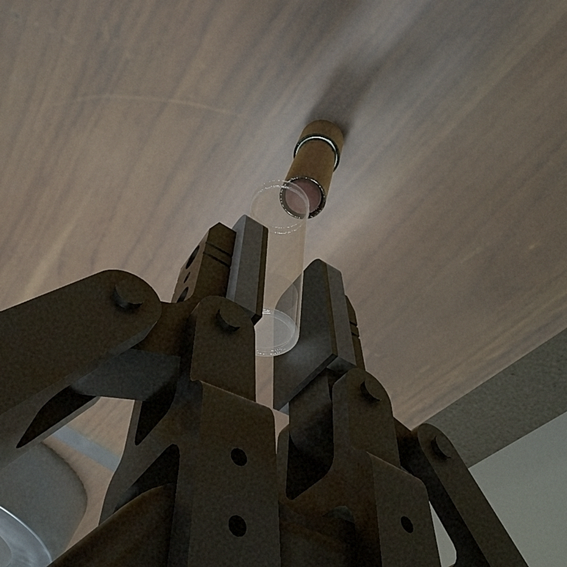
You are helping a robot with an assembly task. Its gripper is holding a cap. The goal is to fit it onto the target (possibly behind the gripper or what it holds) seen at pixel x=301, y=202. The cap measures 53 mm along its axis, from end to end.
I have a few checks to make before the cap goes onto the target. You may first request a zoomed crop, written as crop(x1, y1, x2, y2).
crop(250, 160, 370, 280)
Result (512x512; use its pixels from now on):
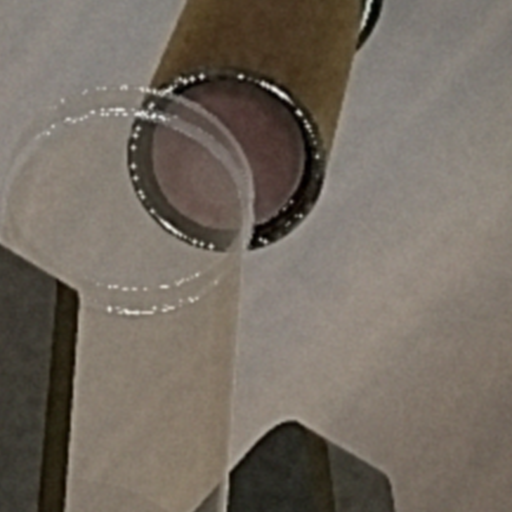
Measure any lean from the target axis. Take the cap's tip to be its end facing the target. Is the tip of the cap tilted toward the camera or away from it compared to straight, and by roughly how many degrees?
Toward the camera, 9°
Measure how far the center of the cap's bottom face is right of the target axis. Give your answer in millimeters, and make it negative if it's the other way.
-5.9
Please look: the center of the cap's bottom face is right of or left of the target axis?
left
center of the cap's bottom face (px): (129, 190)
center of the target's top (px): (219, 179)
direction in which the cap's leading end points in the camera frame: [0.07, -0.70, 0.72]
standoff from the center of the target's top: 3.8 mm
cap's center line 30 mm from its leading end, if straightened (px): (45, 392)
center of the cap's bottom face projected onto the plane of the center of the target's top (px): (138, 169)
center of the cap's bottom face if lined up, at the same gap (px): (212, 201)
